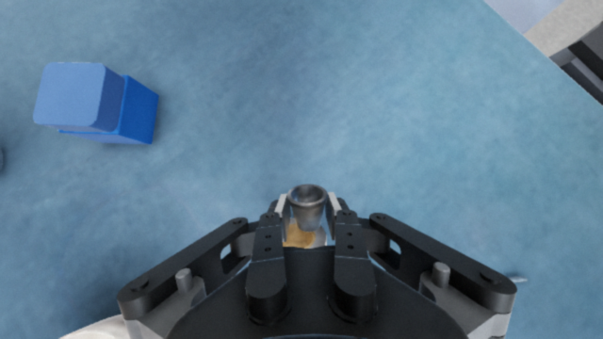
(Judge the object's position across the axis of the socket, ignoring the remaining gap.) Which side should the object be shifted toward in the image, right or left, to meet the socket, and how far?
Left, 11.4 mm
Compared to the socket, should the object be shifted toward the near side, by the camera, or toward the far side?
Toward the near side, 10.4 mm.
